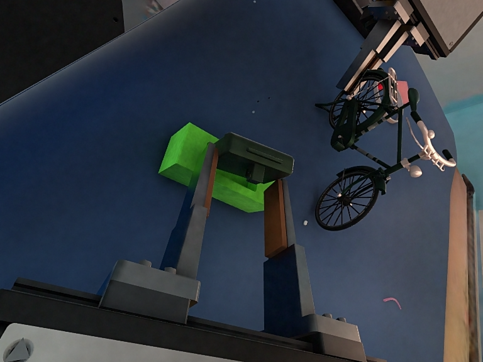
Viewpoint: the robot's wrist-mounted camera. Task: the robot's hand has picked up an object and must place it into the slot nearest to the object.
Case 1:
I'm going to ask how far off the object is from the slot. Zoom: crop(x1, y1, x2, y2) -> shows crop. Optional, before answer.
crop(160, 110, 340, 290)
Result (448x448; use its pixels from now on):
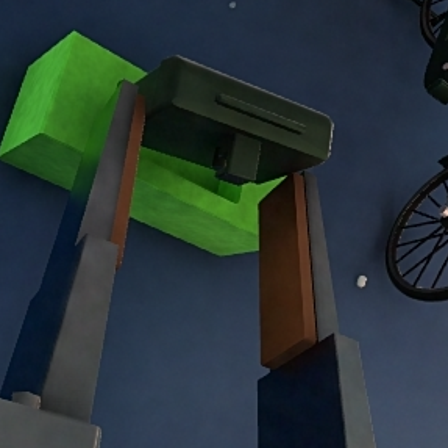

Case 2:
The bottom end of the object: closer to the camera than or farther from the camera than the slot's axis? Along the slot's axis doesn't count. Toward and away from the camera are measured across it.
Closer

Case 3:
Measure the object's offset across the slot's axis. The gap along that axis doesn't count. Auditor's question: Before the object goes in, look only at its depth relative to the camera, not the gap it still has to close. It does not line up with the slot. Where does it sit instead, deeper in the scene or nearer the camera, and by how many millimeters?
Nearer the camera, 4 mm

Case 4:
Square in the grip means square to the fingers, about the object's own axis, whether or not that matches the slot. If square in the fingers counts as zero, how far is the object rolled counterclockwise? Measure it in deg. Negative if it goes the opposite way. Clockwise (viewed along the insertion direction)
+7

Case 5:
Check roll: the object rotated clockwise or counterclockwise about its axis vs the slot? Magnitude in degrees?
Counterclockwise, 5 degrees

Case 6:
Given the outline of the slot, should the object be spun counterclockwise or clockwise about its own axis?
Clockwise

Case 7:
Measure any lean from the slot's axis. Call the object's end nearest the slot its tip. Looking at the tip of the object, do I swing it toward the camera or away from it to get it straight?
Toward

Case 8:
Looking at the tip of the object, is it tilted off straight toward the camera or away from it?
Away

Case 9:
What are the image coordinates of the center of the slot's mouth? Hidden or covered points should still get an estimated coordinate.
(181, 144)

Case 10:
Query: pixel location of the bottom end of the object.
(195, 138)

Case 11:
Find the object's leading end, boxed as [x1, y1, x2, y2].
[113, 87, 267, 186]

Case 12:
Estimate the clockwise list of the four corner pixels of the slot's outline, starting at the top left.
(119, 78), (249, 150), (238, 205), (101, 137)

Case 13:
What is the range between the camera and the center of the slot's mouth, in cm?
18.0 cm

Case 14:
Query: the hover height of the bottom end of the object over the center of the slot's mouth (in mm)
12 mm

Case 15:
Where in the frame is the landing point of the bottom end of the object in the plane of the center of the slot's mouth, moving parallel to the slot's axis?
(169, 148)

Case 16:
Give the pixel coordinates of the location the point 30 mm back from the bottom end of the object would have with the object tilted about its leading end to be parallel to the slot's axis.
(275, 107)

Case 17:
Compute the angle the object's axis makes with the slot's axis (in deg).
10 degrees

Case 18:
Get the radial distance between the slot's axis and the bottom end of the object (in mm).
4 mm
